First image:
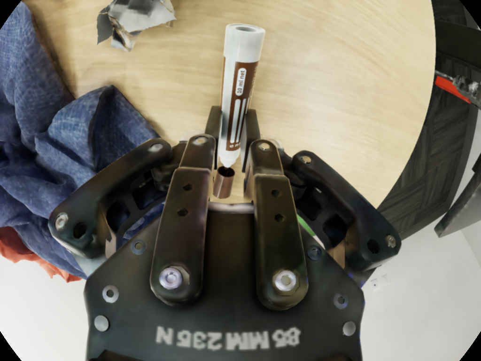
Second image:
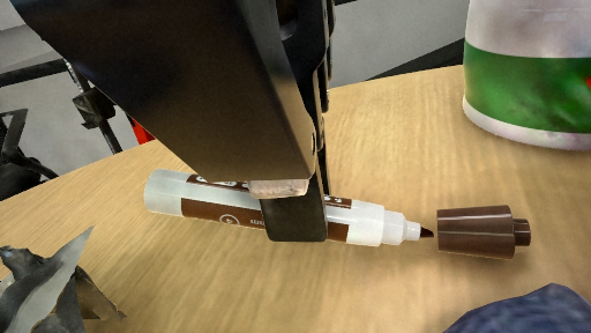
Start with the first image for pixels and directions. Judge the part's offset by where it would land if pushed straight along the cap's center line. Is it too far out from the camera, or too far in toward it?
Too far out from the camera, 3 mm.

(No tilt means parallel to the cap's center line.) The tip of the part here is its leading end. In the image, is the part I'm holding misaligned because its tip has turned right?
Yes

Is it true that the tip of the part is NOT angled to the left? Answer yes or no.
yes

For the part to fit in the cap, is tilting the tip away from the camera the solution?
No
